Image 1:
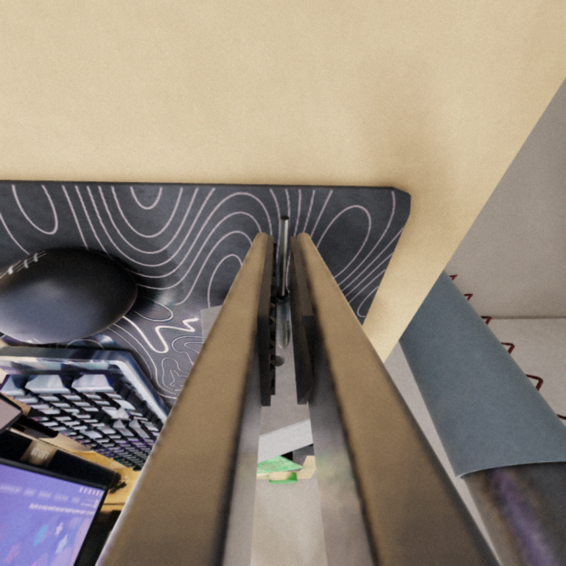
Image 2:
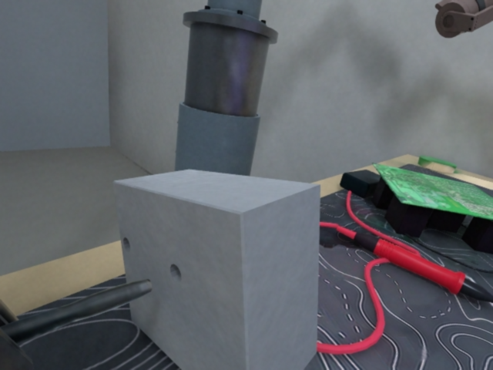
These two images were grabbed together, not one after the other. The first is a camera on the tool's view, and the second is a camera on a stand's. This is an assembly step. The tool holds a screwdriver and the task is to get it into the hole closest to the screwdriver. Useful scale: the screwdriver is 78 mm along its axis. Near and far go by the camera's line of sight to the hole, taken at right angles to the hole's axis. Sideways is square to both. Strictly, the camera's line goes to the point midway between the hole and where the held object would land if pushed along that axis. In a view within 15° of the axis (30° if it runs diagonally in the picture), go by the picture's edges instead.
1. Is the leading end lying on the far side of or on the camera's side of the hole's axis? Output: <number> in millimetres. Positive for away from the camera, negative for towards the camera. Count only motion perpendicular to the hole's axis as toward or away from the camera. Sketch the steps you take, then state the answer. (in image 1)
Image 1: leading end at (283, 344), hole at (277, 359)
Image 2: leading end at (148, 285), hole at (175, 273)
Let g be the gap along the axis, d the offset away from image 1's camera, and s the offset to the right in image 1
s ≈ 3.3 mm
In image 1 it looks 7.2 mm out along the axis: 0.48 g + 0.88 d - 0.02 s = 7.2
In image 2 it looks 10.6 mm out along the axis: 0.89 g + 0.33 d + 0.3 s = 10.6
Solving: g = 9.7 mm, d = 3.0 mm
Answer: +3.0

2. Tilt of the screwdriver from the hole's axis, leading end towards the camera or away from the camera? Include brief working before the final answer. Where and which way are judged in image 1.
Leading end at (283, 344)
50 mm back along its center line: (283, 285)
If it were straight, that would be at (282, 270)
The difference has a component of 14.3 px towards the camera
At about 1.89 px/mm, that's 14.3 / 1.89 = 7.6 mm
Its tail end leans asin(7.6 / 50) = 9° that way, so its leading end points away from the camera
Answer: away

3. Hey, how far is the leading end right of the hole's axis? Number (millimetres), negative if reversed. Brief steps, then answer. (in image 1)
Leading end at (283, 344), hole at (277, 359)
Gap along the axis ≈ 9.7 mm
Pushed straight in, it lands at (283, 354)
Its miss has a component of 6.1 px right
Scale that way ≈ 1.87 px/mm
Offset = 6.1 / 1.87 = 3.3 mm
Answer: +3.3
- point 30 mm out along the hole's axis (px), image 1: (276, 325)
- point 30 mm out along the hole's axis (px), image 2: (93, 312)
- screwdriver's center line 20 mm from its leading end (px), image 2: (91, 305)
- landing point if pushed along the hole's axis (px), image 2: (170, 274)
